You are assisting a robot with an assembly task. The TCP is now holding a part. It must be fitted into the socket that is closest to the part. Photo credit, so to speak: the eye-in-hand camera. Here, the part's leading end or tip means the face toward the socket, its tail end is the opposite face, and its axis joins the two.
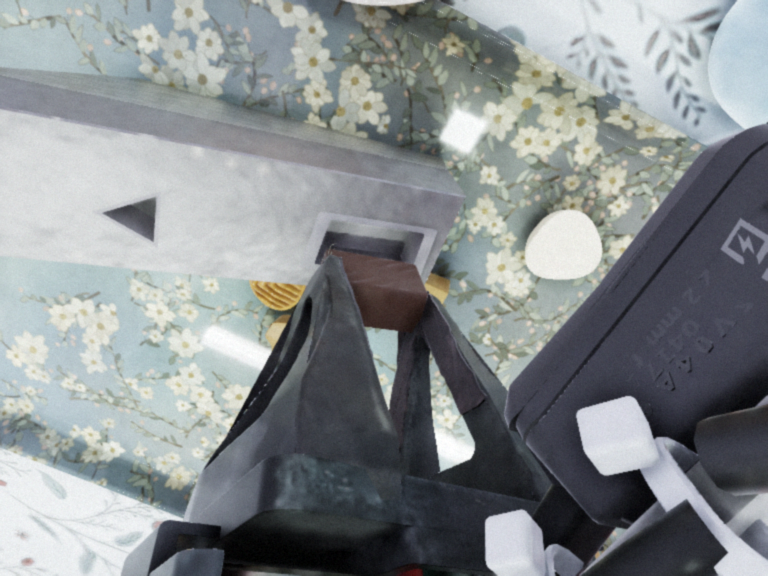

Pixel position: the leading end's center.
(365, 272)
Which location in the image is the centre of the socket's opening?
(371, 248)
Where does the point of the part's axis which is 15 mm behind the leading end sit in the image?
(372, 297)
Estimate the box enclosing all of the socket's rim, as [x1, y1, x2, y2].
[314, 218, 427, 274]
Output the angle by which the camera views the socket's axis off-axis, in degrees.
38
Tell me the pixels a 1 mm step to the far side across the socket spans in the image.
2.2
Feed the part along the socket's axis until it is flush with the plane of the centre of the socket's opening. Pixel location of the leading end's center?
(359, 253)
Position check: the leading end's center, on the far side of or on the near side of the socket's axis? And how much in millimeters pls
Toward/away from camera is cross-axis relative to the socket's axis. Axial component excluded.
0.2 mm to the far side
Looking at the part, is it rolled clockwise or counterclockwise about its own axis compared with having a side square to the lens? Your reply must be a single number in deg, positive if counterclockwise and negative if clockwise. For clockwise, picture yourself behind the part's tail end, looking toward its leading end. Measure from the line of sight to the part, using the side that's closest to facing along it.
-29
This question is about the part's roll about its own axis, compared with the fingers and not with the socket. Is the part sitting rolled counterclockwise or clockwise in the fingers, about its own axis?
counterclockwise
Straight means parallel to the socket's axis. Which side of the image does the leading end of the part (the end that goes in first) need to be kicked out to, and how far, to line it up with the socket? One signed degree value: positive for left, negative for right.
2°
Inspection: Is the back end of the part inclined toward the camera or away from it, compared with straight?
The back end is inclined 7° toward the camera.
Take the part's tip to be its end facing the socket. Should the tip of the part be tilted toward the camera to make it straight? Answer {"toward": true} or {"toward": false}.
{"toward": true}
